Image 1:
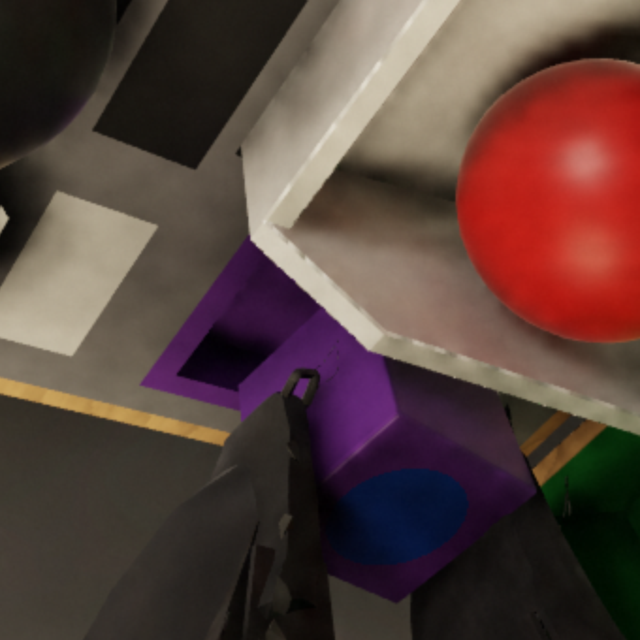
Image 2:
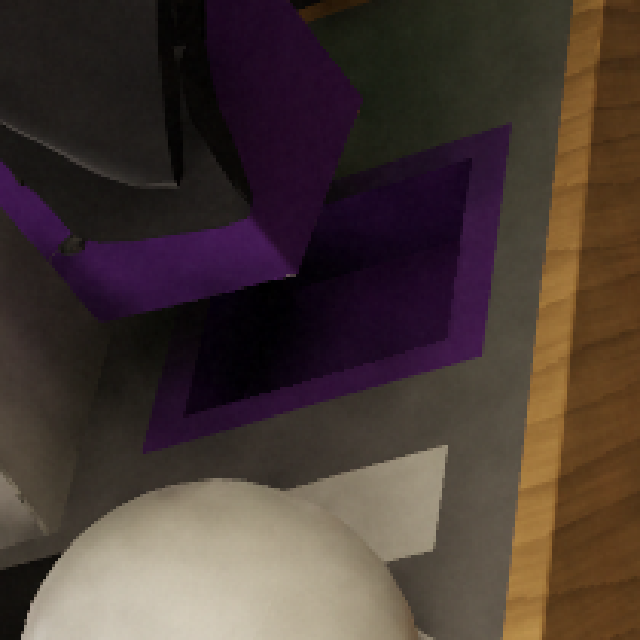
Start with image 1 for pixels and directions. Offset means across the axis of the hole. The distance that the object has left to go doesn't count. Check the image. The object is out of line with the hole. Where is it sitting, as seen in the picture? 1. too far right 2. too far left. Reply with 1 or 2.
1
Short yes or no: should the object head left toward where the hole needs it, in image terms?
Yes
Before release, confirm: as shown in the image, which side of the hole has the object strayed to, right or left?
Right
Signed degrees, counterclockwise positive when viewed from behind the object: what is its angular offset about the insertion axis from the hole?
-11
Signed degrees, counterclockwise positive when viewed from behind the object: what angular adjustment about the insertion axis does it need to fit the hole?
+11
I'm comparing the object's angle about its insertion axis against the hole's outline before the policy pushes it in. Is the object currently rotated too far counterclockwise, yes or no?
No.
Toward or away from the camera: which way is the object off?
Toward the camera
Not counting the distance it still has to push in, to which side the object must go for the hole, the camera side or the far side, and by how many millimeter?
To the far side, 2.5 mm.
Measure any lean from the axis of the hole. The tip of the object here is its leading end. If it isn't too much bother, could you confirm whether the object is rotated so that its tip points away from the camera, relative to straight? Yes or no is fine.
Yes
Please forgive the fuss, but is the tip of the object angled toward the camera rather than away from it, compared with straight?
No
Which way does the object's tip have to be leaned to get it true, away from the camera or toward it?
Toward
